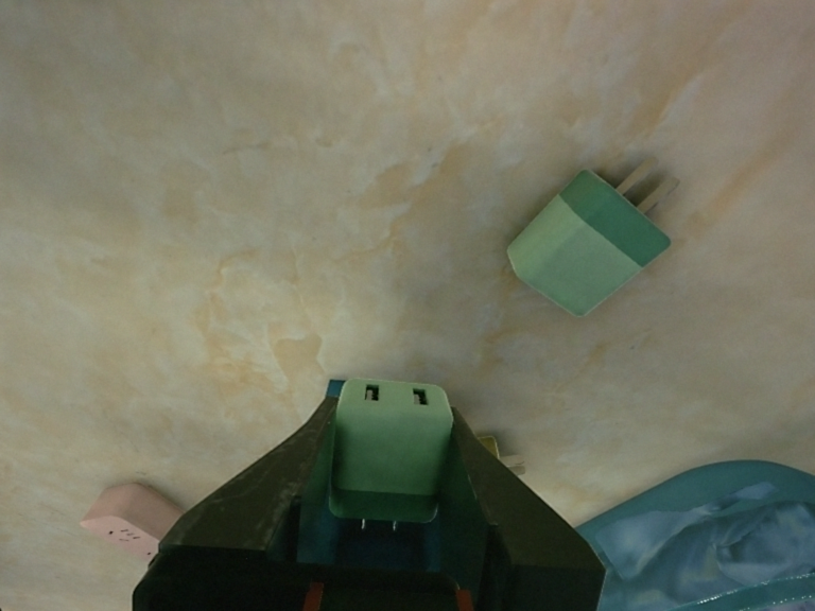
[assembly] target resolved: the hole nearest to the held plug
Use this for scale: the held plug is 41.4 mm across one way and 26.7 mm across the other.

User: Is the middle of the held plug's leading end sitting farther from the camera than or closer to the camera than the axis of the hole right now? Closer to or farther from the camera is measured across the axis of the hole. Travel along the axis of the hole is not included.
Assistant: closer
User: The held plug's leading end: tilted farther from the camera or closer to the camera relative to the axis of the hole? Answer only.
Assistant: closer
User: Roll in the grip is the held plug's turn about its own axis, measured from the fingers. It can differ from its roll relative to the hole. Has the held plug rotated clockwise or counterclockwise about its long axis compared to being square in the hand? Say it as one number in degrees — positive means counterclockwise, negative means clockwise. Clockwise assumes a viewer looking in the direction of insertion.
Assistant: 0.9
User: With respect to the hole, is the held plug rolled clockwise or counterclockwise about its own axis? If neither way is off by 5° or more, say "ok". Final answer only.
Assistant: ok
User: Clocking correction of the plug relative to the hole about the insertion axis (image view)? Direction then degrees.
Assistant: CW 2.3 deg
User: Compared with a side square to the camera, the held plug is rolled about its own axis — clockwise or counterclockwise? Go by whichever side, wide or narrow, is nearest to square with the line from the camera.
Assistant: counterclockwise
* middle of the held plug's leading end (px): (378, 528)
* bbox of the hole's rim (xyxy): [325, 495, 432, 573]
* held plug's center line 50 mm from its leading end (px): (392, 422)
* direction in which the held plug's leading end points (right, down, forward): [-0.12, 0.96, 0.24]
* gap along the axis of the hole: 6.8 mm
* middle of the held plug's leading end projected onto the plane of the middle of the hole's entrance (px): (378, 536)
